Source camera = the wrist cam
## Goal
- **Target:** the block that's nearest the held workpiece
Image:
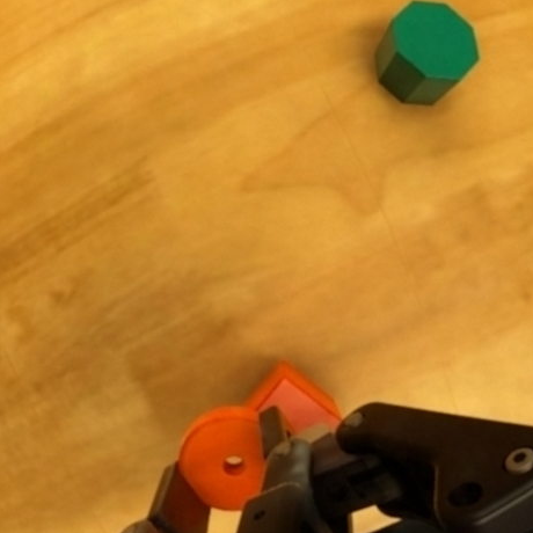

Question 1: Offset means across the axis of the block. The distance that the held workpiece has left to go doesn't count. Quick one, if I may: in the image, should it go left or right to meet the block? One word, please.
right
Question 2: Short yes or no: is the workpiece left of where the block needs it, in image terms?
Yes
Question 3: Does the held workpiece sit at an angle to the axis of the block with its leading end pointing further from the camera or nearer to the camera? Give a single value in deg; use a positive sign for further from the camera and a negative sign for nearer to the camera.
-1
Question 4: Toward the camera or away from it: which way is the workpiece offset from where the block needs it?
Away
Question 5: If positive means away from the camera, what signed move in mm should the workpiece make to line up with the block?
-1.7 mm
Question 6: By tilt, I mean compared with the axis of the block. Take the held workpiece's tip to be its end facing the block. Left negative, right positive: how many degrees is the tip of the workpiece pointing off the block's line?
-4°
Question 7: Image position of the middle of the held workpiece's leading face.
(232, 454)
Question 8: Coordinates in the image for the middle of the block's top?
(293, 425)
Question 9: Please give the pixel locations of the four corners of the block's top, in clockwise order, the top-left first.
(284, 375), (345, 423), (301, 471), (240, 426)
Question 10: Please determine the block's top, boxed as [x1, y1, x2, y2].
[240, 375, 345, 471]
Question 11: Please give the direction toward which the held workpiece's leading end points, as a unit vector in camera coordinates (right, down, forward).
[0.03, -0.18, 0.98]
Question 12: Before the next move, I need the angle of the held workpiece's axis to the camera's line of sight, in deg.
26°
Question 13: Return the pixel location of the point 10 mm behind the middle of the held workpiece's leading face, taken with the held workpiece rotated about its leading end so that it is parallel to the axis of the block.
(230, 466)
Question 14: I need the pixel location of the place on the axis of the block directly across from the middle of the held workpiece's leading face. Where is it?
(296, 452)
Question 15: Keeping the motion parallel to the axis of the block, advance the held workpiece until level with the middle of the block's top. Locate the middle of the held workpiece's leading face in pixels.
(237, 427)
